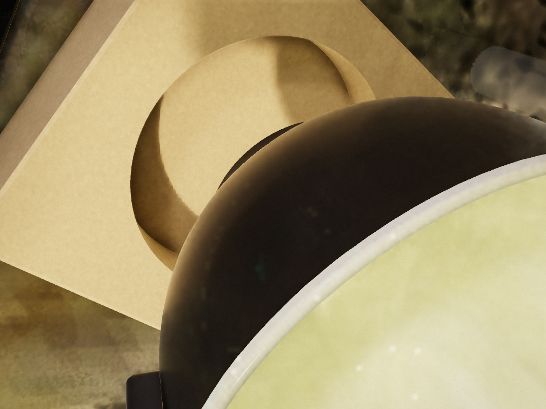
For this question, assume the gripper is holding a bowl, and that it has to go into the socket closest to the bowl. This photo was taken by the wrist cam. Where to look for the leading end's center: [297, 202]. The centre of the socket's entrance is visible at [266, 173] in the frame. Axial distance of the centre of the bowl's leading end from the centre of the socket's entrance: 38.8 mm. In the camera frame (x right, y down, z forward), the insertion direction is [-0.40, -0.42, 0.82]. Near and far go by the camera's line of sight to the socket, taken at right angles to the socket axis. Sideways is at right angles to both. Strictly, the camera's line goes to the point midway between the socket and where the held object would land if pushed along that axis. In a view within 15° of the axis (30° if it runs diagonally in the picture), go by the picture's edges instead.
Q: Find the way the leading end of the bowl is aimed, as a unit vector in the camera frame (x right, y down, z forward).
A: [-0.42, -0.58, 0.69]

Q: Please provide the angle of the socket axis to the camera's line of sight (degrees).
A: 32.8°

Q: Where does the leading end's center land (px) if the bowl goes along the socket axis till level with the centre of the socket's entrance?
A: [245, 152]

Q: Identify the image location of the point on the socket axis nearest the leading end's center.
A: [321, 225]

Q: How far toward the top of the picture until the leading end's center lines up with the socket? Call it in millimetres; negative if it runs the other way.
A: 0.0

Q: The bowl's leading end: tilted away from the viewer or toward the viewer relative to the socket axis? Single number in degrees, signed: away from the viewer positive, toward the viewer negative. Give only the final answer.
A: -10.4

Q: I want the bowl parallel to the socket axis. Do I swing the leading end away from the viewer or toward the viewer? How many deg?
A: Away, 10.4°

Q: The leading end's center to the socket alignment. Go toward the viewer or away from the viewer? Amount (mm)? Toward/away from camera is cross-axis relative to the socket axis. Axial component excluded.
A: Away, 11.5 mm

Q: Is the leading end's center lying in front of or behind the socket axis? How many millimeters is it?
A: In front, 11.5 mm
